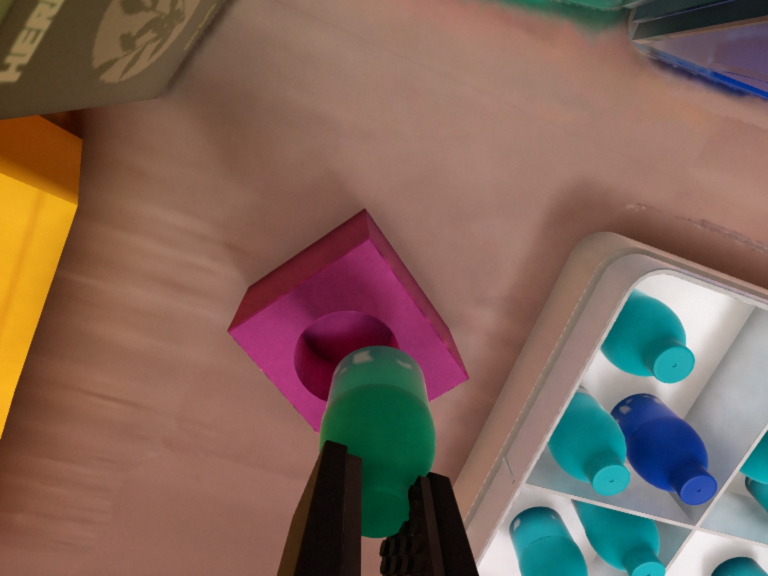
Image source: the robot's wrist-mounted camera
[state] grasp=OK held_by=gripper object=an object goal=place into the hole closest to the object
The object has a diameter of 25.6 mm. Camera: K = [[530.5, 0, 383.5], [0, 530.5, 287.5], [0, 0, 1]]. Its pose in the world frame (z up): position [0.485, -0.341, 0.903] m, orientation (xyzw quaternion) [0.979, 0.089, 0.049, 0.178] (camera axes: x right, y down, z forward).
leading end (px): [378, 383]
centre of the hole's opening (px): [347, 359]
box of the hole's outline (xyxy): [293, 310, 400, 405]
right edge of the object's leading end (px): [424, 382]
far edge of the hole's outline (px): [350, 405]
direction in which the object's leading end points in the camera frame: [0.00, -0.44, 0.90]
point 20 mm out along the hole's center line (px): [347, 396]
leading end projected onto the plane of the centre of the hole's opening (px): [374, 344]
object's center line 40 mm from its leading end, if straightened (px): [390, 496]

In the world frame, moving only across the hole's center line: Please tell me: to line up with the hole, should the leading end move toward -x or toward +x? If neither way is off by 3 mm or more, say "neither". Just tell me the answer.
-x

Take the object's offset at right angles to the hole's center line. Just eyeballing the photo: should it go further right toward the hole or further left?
It should go further left.

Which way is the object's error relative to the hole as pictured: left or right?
Right

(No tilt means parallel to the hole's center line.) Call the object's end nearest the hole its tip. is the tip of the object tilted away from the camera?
no

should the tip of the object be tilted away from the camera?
yes

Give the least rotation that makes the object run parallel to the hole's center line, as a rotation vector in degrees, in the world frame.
[-6, 3, 0]

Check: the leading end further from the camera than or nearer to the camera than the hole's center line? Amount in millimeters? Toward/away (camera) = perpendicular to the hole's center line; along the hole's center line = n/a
nearer, 4.6 mm

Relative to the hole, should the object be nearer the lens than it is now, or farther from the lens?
Farther

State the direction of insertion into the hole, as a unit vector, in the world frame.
[0.00, 0.00, -1.00]

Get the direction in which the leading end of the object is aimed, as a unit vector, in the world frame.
[0.05, 0.10, -0.99]

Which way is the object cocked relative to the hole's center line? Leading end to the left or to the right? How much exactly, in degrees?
right, 4 degrees

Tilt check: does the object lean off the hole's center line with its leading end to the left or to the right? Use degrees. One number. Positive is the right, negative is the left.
4
